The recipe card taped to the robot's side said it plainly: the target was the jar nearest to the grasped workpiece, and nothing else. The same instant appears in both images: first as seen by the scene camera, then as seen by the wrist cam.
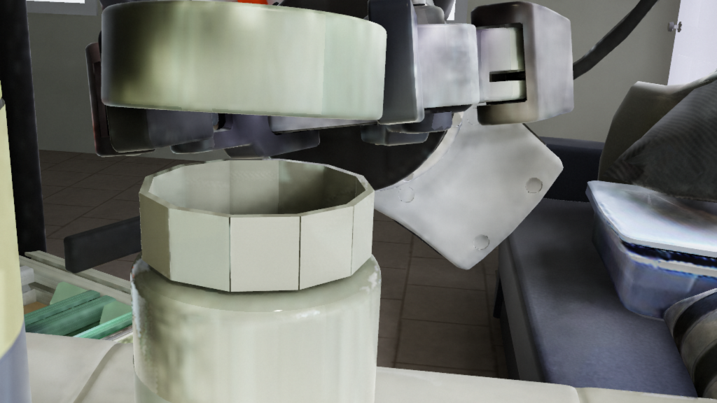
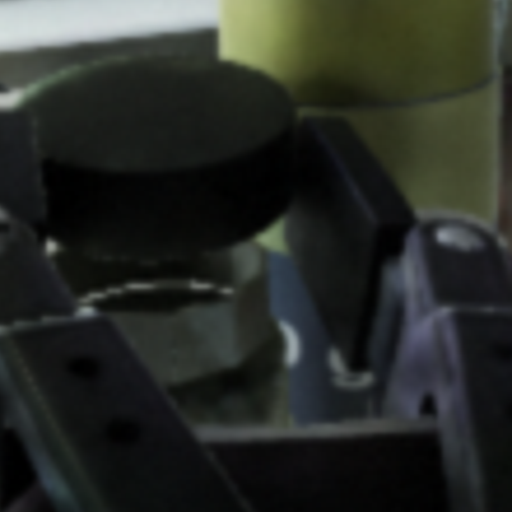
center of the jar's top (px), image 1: (257, 183)
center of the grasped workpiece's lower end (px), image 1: (245, 112)
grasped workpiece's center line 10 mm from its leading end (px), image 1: (247, 49)
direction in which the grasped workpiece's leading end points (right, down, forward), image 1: [-0.05, 0.99, 0.12]
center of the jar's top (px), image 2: (150, 264)
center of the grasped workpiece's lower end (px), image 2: (155, 189)
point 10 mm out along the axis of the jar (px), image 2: (146, 205)
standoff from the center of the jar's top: 12.0 mm
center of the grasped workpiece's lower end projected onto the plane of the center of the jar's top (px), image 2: (160, 259)
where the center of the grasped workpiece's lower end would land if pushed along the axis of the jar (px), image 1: (245, 185)

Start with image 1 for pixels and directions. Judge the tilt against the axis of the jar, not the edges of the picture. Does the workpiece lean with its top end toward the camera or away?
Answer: away

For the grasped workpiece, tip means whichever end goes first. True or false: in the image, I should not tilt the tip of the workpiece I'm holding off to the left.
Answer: True

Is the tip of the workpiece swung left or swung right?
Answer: It's swung left.

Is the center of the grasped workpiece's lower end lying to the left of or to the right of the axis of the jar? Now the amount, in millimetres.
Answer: left, 2.1 mm

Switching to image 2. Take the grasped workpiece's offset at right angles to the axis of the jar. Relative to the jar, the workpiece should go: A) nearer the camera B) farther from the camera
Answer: A

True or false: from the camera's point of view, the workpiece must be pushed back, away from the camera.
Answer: False

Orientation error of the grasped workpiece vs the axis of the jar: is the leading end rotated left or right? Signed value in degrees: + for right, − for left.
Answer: -1
